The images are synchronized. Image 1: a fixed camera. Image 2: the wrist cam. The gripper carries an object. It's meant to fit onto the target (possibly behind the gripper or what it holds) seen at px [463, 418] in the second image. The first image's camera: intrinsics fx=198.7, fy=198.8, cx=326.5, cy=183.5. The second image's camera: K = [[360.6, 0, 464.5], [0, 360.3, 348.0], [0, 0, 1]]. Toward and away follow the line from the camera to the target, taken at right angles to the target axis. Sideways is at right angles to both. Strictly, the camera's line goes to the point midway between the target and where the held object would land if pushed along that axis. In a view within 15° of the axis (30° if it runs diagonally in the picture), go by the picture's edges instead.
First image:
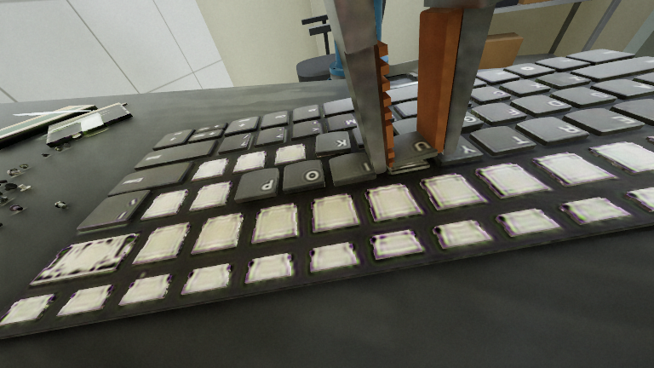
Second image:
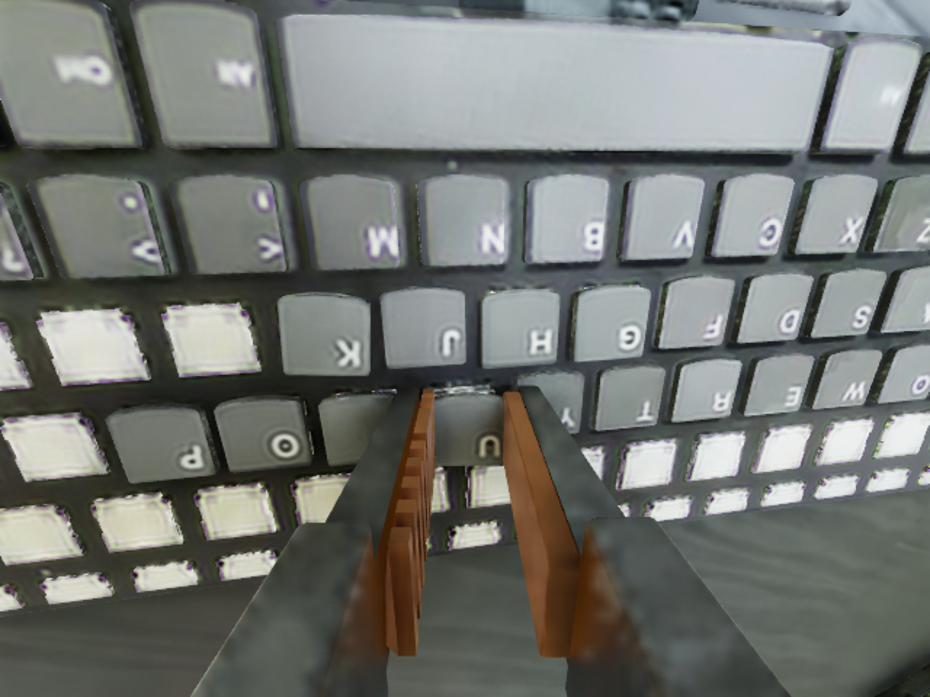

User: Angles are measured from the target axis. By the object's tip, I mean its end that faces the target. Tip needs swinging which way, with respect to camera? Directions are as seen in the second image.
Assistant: Toward the camera.

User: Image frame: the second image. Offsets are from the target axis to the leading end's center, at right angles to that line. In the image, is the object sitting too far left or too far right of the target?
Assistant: Right

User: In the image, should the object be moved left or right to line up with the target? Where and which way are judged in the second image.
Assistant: Left

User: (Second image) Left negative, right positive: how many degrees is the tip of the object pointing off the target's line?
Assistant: 7°

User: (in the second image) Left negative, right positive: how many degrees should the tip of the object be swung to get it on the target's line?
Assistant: -7°

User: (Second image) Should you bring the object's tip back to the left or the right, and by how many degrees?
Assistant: The left, 7°

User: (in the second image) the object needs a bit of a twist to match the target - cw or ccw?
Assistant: ccw

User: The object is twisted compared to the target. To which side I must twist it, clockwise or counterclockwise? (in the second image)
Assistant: Counterclockwise

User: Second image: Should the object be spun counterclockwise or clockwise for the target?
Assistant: Counterclockwise
